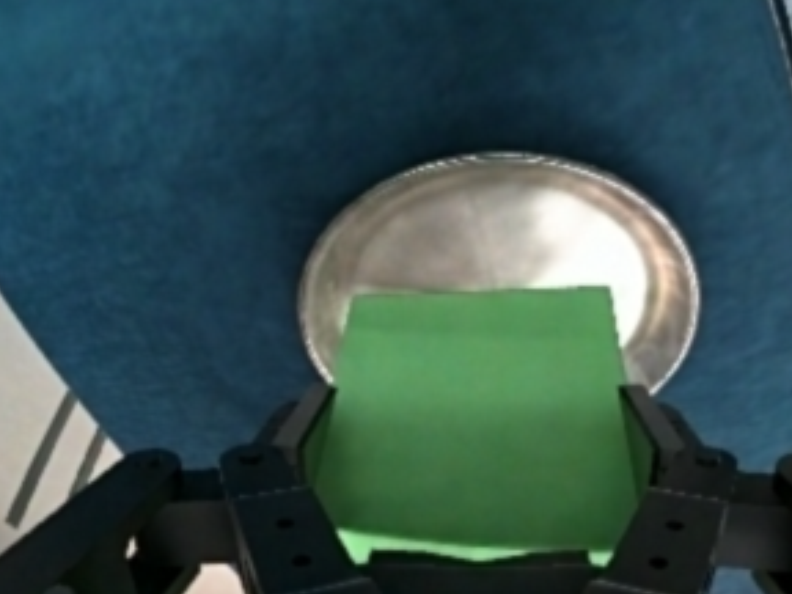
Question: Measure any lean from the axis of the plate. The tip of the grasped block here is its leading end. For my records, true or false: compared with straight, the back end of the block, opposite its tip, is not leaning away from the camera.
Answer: True
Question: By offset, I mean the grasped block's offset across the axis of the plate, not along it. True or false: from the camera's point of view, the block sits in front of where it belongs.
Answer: True
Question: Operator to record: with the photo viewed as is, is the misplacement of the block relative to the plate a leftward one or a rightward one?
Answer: Leftward
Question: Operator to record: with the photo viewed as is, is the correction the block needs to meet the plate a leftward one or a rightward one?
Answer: Rightward
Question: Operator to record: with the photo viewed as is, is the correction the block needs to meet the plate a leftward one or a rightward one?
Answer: Rightward
